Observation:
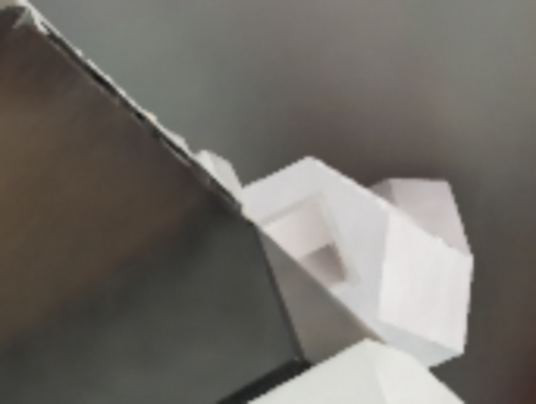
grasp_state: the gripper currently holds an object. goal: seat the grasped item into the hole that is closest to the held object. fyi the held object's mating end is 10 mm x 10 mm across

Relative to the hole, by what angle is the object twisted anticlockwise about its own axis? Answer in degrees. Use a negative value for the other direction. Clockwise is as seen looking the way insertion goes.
3
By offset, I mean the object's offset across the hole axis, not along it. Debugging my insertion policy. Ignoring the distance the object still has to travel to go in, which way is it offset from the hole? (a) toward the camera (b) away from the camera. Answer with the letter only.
a
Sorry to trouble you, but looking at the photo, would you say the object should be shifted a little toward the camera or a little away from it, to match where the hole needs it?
away
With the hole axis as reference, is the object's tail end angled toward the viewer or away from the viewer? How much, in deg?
4 degrees away
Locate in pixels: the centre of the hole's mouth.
(295,257)
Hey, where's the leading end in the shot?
(223,227)
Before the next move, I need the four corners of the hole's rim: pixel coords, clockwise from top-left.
(242,237), (317,201), (350,278), (273,313)
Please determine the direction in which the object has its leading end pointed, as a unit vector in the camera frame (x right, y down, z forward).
[0.58, 0.26, 0.77]
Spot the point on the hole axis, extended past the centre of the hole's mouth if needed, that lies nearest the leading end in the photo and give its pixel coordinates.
(193,212)
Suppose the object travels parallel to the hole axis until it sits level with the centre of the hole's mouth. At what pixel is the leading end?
(323,271)
